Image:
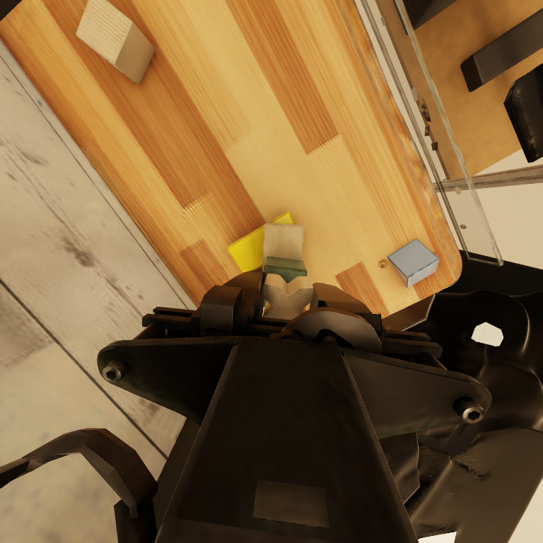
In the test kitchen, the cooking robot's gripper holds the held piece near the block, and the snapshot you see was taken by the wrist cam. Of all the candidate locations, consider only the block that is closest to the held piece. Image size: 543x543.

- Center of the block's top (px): (282, 289)
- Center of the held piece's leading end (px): (286, 294)
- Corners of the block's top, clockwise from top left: (263, 264), (308, 270), (300, 312), (258, 306)
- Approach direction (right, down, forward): [0.05, -0.27, 0.96]
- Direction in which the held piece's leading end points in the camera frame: [0.06, -0.21, 0.98]
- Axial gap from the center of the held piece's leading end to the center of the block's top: 15.3 mm
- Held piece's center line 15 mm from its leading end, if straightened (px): (286, 304)
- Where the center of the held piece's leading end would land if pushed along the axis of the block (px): (286, 286)
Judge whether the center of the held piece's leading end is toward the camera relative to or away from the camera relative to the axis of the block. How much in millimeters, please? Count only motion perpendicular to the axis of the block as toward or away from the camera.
2.2 mm toward
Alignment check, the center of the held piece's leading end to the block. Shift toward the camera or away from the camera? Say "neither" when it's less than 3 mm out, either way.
neither
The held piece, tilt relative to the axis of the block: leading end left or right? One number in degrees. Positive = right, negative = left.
0
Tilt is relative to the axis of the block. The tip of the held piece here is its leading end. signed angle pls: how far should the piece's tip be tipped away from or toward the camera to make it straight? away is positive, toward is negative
-4°
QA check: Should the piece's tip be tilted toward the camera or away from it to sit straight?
The tip should be tilted 4° toward the camera.
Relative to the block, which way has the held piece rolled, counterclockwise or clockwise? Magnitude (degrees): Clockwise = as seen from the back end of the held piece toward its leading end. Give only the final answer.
2° counterclockwise
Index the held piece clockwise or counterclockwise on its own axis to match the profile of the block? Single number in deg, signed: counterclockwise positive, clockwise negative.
-2
